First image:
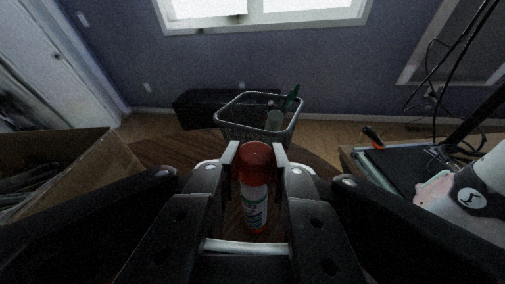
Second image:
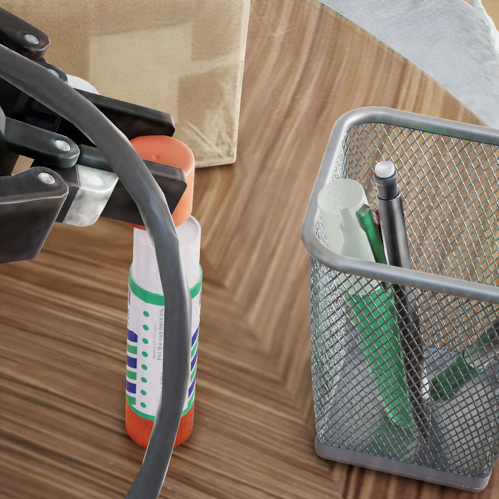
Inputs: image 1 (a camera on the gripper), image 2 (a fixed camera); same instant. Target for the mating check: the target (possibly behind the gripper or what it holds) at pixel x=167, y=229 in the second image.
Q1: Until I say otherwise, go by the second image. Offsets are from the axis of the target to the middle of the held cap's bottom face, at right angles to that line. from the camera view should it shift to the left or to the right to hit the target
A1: to the right
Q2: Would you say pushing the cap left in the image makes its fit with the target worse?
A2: Yes
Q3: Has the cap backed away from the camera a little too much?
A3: No
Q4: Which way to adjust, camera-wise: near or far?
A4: Far.
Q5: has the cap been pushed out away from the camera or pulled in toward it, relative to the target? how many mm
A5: pulled in toward the camera, 3 mm
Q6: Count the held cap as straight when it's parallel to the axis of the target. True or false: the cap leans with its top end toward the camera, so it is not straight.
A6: True
